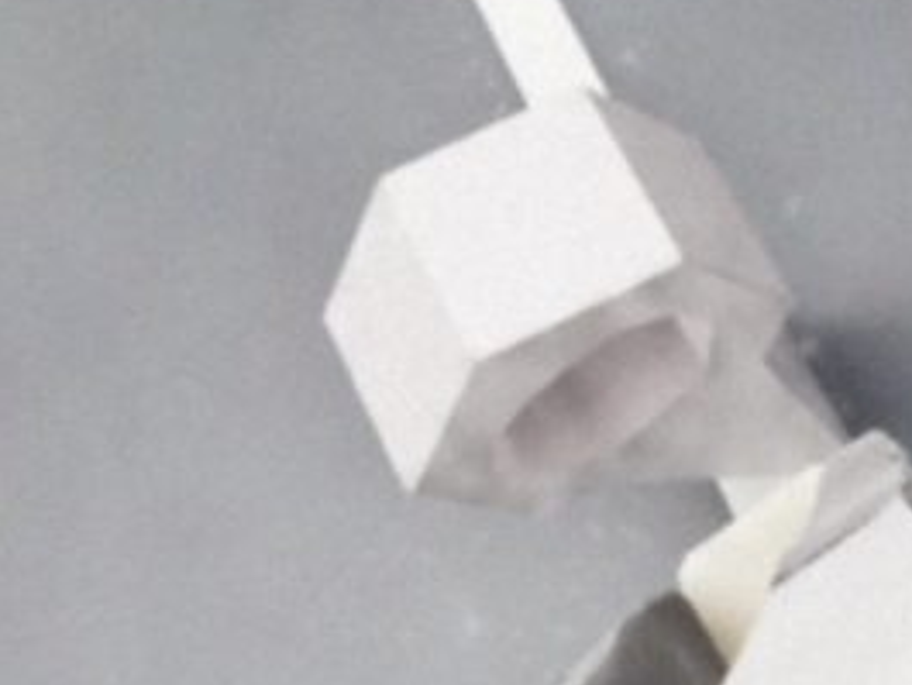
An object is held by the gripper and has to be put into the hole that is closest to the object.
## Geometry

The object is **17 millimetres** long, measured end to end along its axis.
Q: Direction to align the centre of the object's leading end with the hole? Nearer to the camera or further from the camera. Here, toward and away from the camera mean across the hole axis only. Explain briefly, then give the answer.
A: Leading end at (758, 509), hole at (606, 398)
Gap along the axis ≈ 16.1 mm
Pushed straight in, it lands at (661, 336)
Its miss has a component of 27.7 px nearer to the camera
Scale that way ≈ 6.01 px/mm
Offset = 27.7 / 6.01 = 4.6 mm
Answer: Further

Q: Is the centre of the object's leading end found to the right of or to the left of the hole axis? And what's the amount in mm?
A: 6.0 mm right

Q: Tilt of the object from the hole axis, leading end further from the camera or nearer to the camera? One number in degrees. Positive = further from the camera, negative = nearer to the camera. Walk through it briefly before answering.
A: If it were straight, the object would be seen about 67° from end-on
It's seen about 81° from end-on
Its rear end leans 81 - 67 = 14° further from the camera, so its leading end points nearer to the camera
Answer: -14

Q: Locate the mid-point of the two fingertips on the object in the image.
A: (778, 553)

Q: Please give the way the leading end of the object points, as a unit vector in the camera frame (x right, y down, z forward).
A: [-0.52, -0.82, 0.26]

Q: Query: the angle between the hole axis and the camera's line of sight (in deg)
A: 63
